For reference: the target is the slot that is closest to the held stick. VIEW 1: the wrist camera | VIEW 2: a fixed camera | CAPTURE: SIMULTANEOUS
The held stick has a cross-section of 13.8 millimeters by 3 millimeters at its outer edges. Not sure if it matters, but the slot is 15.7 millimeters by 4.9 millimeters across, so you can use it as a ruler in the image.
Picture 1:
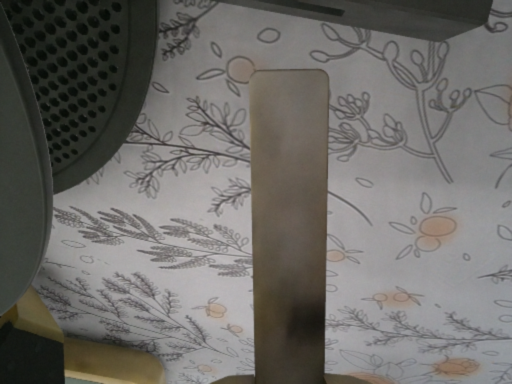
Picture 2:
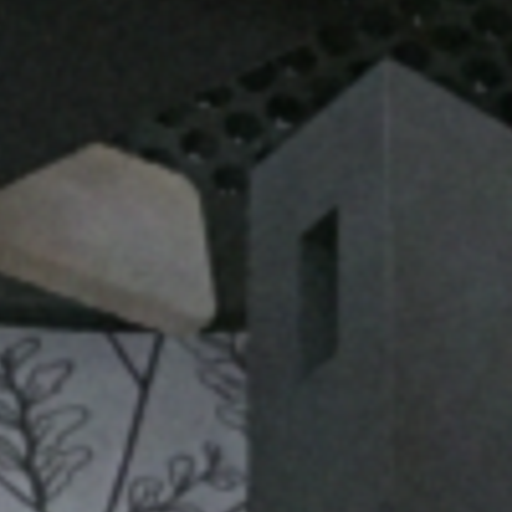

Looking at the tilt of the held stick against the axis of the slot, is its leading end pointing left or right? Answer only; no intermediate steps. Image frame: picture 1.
left

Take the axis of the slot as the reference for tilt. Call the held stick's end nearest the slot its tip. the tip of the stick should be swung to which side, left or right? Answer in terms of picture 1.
right

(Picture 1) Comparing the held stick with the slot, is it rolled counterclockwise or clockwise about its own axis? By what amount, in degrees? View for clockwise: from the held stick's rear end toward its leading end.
clockwise, 2°

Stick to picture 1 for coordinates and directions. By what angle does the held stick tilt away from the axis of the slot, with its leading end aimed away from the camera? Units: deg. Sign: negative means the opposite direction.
0

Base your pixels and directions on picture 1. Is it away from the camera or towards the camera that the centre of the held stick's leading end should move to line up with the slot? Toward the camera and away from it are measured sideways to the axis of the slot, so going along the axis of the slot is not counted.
towards

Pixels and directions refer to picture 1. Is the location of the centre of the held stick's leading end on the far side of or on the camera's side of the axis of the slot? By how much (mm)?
far side, 2.7 mm

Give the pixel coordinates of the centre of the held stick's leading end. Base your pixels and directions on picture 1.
(288, 69)

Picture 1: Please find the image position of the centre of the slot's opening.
(295, 4)

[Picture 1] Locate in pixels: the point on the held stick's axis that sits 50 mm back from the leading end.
(289, 334)

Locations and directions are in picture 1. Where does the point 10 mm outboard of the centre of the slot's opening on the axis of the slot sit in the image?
(283, 68)

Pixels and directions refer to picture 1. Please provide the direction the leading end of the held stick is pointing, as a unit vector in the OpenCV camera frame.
[-0.02, -0.98, -0.20]

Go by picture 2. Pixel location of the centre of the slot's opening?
(319, 292)

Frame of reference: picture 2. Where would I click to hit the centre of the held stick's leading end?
(197, 262)

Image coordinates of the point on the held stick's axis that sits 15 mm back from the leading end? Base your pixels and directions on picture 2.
(46, 205)

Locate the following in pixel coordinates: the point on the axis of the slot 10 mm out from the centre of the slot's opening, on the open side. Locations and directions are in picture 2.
(218, 235)

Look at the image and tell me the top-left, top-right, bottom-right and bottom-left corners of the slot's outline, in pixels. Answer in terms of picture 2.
(299, 235), (339, 202), (339, 351), (298, 384)

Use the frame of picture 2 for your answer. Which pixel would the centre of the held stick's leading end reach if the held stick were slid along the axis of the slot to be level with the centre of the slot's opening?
(297, 319)

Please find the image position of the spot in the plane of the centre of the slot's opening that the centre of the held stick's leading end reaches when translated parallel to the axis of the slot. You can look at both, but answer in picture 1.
(300, 9)

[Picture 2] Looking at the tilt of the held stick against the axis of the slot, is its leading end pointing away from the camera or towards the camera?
away

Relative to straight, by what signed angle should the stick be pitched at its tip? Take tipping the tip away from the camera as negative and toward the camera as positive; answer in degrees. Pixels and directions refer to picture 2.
+9°
